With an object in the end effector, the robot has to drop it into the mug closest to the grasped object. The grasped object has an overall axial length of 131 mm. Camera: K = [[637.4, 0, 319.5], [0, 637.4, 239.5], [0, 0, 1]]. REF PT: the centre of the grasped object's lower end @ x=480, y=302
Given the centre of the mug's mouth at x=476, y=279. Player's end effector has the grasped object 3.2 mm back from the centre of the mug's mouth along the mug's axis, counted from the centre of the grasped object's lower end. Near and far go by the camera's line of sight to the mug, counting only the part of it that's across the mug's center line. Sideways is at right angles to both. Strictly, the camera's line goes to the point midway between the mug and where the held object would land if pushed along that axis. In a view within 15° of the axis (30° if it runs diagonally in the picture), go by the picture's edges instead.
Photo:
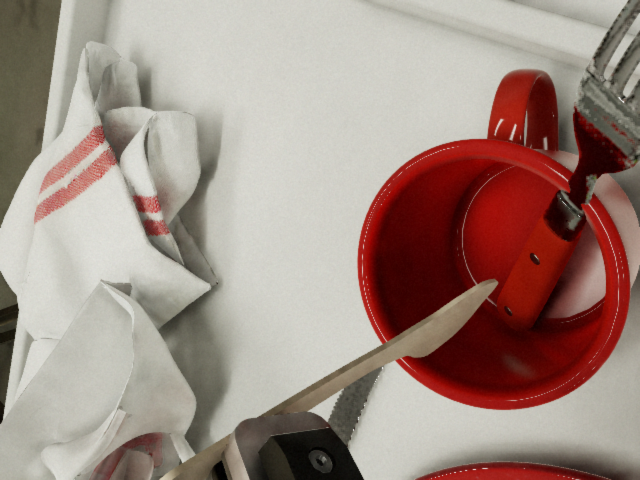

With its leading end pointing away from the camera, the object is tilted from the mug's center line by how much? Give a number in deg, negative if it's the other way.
-6

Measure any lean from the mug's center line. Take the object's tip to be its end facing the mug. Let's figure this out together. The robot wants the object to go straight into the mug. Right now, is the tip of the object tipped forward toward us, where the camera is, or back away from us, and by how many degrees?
Forward toward us, 6 degrees.
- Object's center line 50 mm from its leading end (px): x=400, y=349
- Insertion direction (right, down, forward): [0.55, -0.14, 0.82]
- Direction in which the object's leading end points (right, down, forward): [0.62, -0.18, 0.76]
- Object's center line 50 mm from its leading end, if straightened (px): x=414, y=343
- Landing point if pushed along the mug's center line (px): x=484, y=299
